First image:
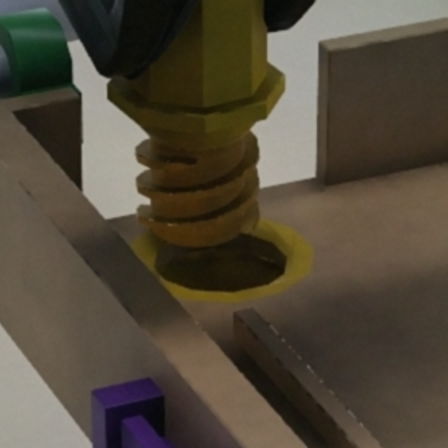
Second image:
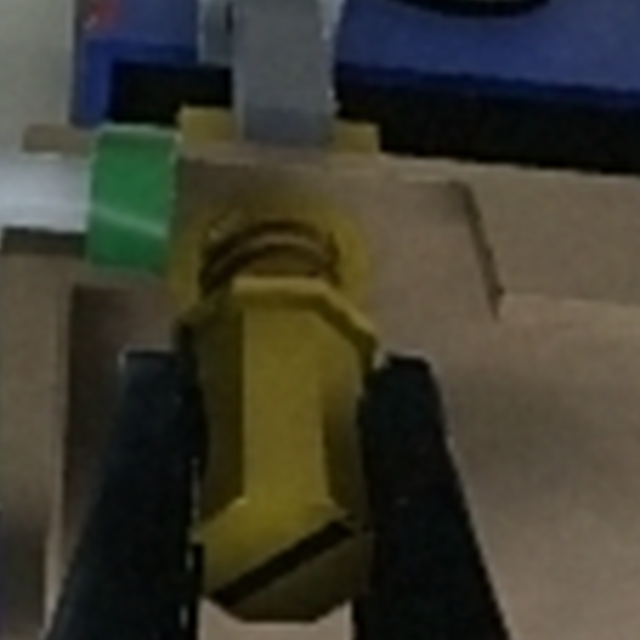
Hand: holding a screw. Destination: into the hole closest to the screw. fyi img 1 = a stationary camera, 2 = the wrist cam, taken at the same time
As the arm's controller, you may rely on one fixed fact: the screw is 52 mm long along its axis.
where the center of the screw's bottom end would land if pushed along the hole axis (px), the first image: (198, 239)
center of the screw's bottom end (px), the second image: (268, 248)
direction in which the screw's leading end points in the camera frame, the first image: [0.02, 0.88, 0.48]
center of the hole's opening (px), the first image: (220, 256)
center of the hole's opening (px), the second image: (268, 274)
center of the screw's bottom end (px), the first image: (198, 226)
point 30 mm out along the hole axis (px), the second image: (276, 433)
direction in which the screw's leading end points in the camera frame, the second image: [0.01, -0.58, 0.81]

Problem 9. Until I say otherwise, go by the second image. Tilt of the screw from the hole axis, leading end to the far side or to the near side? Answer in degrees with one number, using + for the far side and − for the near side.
1

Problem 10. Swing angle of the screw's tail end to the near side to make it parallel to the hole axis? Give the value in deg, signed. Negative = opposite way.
-1

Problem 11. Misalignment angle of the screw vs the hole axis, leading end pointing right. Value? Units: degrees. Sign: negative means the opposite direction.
0

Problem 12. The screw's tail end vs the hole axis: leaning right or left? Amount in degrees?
0°
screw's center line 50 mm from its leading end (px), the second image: (280, 547)
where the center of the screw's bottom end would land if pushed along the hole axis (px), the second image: (268, 237)
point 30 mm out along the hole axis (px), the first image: (221, 71)

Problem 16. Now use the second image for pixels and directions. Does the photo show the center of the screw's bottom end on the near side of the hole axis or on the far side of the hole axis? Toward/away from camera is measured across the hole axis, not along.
near side

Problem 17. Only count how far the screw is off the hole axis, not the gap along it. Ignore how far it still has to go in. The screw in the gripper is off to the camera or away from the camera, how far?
To the camera, 6.3 mm.

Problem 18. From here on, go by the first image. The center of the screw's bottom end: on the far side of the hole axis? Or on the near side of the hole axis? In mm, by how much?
far side, 5.4 mm

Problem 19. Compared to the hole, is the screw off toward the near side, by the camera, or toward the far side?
Toward the far side, 5.4 mm.
